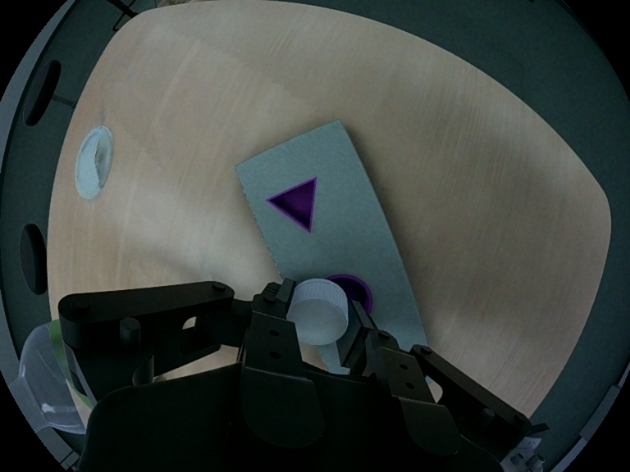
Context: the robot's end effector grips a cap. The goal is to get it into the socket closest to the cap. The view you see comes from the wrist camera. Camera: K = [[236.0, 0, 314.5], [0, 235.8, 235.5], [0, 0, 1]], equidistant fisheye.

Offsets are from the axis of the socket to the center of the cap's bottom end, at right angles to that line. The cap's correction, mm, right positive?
13 mm
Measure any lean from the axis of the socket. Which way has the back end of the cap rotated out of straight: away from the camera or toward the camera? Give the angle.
Away from the camera, 14°
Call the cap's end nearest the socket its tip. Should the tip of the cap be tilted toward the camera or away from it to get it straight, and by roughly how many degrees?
Away from the camera, 14°
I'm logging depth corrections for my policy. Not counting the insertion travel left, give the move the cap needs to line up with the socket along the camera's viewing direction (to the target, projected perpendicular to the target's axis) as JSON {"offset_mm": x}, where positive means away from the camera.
{"offset_mm": 6}
